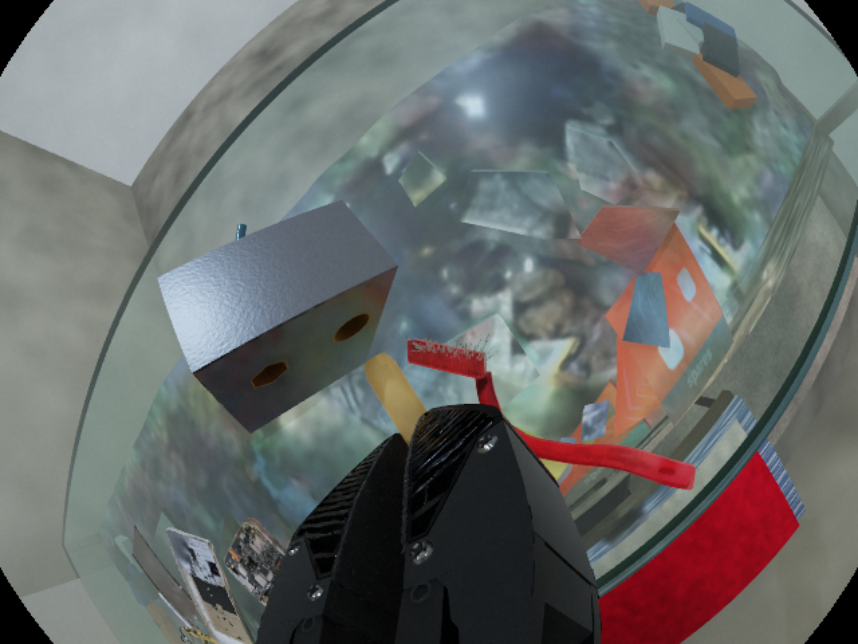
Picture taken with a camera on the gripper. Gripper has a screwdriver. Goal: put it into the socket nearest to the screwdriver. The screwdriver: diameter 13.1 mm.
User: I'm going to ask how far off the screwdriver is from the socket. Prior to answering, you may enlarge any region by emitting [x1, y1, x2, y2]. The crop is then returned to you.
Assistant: [290, 280, 480, 470]
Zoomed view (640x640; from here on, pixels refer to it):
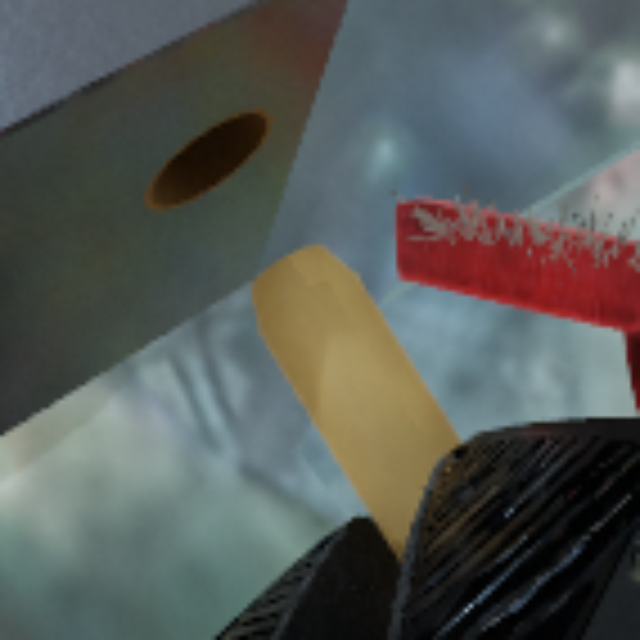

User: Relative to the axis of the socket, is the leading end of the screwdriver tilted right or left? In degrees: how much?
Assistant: 5.6° right

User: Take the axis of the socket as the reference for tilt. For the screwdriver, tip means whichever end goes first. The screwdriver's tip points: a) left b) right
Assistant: b
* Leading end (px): [288, 270]
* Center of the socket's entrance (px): [209, 161]
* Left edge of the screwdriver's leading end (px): [248, 295]
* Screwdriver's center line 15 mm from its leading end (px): [354, 378]
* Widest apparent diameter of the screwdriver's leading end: 93 px
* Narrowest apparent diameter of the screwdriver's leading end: 29 px
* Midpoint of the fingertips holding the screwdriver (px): [434, 511]
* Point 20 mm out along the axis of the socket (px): [306, 292]
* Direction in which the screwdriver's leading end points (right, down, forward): [-0.54, -0.78, 0.32]

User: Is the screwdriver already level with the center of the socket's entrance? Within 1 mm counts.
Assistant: No
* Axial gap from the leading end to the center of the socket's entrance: 17 mm
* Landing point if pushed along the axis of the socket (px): [208, 161]
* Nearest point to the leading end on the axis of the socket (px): [289, 269]
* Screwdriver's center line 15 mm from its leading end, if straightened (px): [365, 372]
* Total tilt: 7.3°
